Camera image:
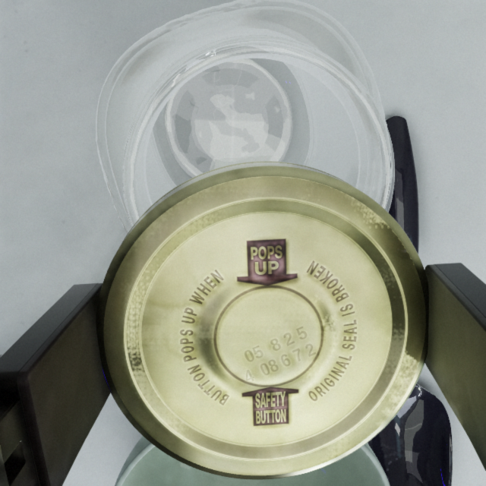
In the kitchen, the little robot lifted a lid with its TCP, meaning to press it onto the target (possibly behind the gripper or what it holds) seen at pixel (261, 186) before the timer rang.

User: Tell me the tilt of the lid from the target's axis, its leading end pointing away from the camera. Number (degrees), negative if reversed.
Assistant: 3
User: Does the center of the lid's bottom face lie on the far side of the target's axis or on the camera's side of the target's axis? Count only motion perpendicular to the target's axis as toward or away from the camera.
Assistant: far side
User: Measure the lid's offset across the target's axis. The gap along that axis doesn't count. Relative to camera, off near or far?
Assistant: Far
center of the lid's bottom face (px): [262, 318]
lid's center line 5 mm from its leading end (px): [265, 328]
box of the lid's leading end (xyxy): [103, 160, 415, 453]
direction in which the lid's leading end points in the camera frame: [-0.06, -0.25, 0.97]
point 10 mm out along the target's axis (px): [266, 196]
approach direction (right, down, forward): [-0.06, -0.30, 0.95]
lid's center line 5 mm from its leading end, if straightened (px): [265, 329]
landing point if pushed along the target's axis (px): [259, 302]
